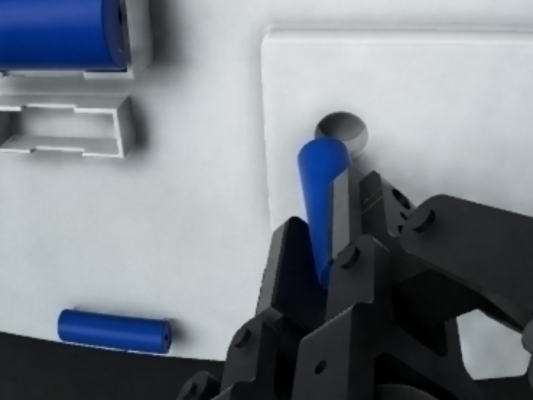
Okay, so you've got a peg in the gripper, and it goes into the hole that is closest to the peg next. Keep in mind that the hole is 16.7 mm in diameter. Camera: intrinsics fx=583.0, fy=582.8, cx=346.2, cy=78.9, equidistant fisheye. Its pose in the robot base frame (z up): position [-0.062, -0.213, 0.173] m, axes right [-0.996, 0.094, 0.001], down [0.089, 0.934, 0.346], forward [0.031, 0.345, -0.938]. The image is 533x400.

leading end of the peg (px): (323, 157)
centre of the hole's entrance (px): (341, 136)
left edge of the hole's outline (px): (314, 135)
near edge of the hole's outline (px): (342, 112)
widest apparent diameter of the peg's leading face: 53 px
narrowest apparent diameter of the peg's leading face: 41 px
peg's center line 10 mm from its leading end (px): (327, 178)
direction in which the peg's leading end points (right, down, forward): [-0.17, -0.49, 0.86]
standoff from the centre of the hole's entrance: 5.6 mm
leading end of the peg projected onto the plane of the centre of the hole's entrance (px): (323, 149)
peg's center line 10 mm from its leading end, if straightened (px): (322, 173)
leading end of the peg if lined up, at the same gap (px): (341, 144)
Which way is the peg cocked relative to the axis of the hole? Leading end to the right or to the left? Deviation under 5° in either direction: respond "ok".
left
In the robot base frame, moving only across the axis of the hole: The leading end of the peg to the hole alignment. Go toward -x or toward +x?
-x
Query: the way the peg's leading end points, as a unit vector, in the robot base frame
[0.15, -0.18, -0.97]
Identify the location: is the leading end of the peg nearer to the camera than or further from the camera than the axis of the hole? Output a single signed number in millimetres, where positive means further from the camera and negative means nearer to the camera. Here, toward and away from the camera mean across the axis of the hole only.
4.9
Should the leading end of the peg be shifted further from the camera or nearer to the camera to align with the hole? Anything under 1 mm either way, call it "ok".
nearer
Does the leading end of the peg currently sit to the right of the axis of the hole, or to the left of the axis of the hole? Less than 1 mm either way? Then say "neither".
left
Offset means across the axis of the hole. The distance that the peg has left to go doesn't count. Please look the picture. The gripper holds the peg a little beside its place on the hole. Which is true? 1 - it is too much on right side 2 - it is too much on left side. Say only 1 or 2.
2
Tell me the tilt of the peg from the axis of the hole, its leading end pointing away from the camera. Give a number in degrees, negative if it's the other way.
-9
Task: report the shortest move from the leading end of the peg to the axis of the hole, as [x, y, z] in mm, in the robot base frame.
[-6.1, -4.0, 0.0]
